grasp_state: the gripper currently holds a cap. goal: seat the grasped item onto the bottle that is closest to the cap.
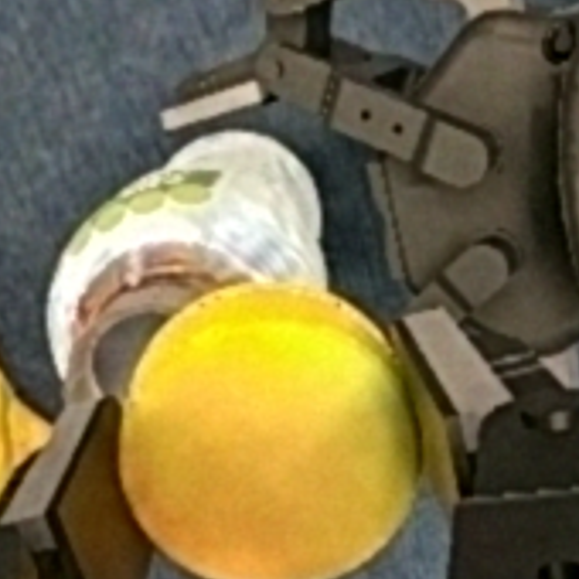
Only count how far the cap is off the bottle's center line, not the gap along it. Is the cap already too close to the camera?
Yes
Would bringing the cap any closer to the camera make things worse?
Yes
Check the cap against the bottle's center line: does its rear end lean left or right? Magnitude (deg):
4° right
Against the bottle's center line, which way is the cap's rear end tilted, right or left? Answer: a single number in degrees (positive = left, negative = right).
-4
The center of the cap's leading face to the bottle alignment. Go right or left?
left
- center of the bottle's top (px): (153, 395)
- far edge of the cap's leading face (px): (224, 527)
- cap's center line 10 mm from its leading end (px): (267, 444)
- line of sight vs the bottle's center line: 23°
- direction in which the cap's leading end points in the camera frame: [0.07, -0.40, 0.91]
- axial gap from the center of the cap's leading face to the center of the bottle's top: 26.4 mm
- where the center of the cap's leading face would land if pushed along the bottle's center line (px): (275, 358)
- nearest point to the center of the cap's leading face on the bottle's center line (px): (123, 456)
